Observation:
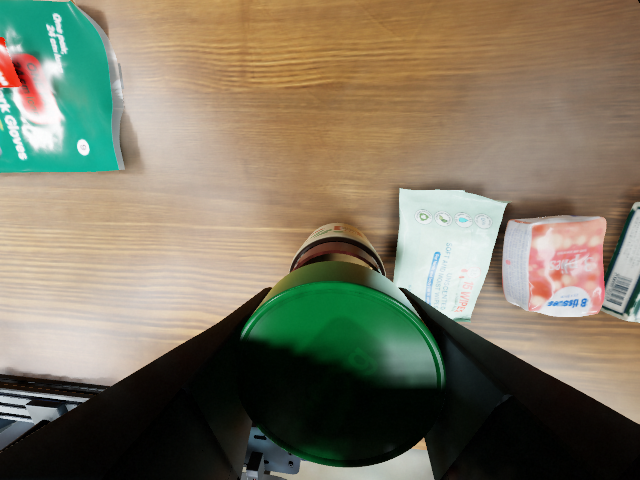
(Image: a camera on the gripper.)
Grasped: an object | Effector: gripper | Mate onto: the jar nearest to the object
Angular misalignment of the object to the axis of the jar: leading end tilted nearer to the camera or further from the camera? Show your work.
Leading end at (335, 338)
20 mm back along its center line: (333, 382)
If it were straight, that would be at (333, 385)
The difference has a component of 3.7 px nearer to the camera
At about 2.53 px/mm, that's 3.7 / 2.53 = 1.5 mm
Its back end leans asin(1.5 / 20) = 4° that way, so its leading end points further from the camera
Final answer: further
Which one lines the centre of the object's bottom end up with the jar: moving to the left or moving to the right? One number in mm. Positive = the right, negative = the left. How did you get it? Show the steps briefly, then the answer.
Leading end at (335, 338), jar at (335, 299)
Gap along the axis ≈ 29.5 mm
Pushed straight on, it lands at (336, 300)
Its miss has a component of 1.2 px to the right
Scale that way ≈ 1.77 px/mm
Offset = 1.2 / 1.77 = 0.7 mm
Final answer: -0.7
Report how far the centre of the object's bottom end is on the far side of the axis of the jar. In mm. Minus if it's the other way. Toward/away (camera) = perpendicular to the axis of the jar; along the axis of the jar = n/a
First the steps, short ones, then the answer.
Leading end at (335, 338), jar at (335, 299)
Gap along the axis ≈ 29.5 mm
Pushed straight on, it lands at (336, 300)
Its miss has a component of 0.4 px further from the camera
Scale that way ≈ 1.58 px/mm
Offset = 0.4 / 1.58 = 0.3 mm
Final answer: 0.3
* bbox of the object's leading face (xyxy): [257, 261, 418, 406]
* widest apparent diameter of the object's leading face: 163 px
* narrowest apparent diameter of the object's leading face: 144 px
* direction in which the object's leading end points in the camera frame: [0.10, -0.16, 0.98]
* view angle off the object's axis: 37 degrees
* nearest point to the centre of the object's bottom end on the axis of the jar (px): (333, 338)
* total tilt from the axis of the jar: 4 degrees
